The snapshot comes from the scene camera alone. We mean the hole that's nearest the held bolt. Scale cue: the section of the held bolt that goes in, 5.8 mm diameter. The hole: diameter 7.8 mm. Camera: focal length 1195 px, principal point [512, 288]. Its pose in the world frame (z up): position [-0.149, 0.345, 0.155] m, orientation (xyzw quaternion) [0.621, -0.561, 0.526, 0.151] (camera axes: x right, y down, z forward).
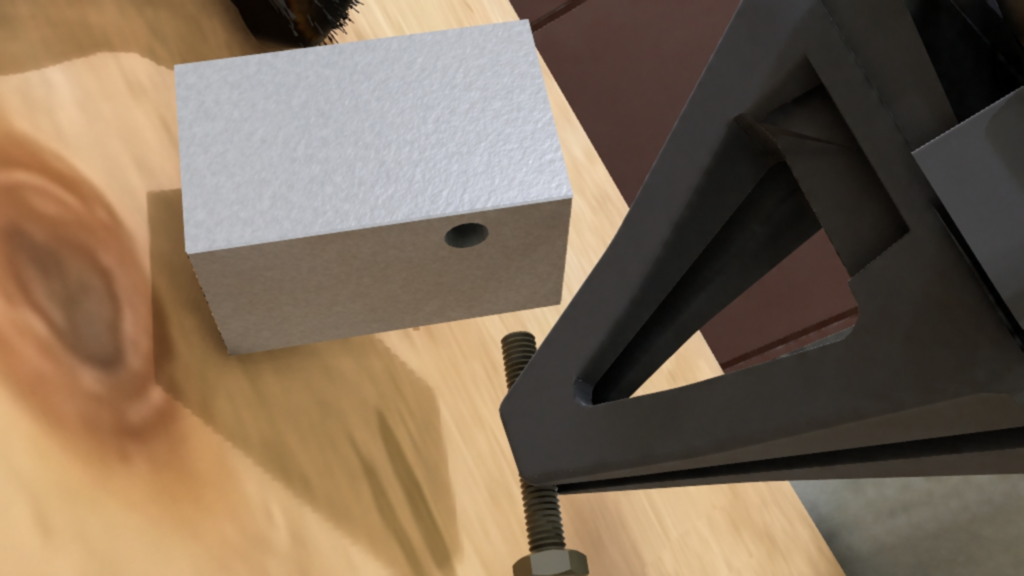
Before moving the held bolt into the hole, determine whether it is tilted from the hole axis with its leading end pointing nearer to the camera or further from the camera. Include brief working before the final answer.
If it were straight, the held bolt would be seen about 63° from end-on
It's seen about 66° from end-on
Its rear end leans 66 - 63 = 3° further from the camera, so its leading end points nearer to the camera
So: Nearer
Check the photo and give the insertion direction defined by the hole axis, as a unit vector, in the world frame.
[1.00, 0.00, 0.00]
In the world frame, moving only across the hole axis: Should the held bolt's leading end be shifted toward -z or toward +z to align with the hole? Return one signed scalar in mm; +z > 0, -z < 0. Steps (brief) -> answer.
Move to the right ≈ -5.0 mm, along [0.00, -0.47, 0.88]
Move further from the camera ≈ -0.2 mm, along [0.00, -0.88, -0.47]
z: -5.0 × 0.88 + -0.2 × -0.47 = -4.3 mm
So: -4.3
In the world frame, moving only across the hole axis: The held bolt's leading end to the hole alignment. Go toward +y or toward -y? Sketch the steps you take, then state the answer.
Move to the right ≈ -5.0 mm, along [0.00, -0.47, 0.88]
Move further from the camera ≈ -0.2 mm, along [0.00, -0.88, -0.47]
y: -5.0 × -0.47 + -0.2 × -0.88 = 2.5 mm
So: +y
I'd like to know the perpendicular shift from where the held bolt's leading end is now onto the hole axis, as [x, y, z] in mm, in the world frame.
[0.0, 2.6, -4.3]
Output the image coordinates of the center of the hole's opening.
[466, 235]
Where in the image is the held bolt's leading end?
[517, 337]
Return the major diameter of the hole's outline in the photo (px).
46
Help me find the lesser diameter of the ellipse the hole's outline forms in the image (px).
24
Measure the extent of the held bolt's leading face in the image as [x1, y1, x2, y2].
[500, 330, 534, 344]
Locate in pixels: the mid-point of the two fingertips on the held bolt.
[523, 452]
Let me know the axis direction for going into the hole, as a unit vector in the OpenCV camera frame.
[-0.18, -0.86, 0.48]
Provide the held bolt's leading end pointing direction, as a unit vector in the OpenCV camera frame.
[-0.13, -0.89, 0.44]
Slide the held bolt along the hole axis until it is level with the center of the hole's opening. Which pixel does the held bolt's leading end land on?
[494, 230]
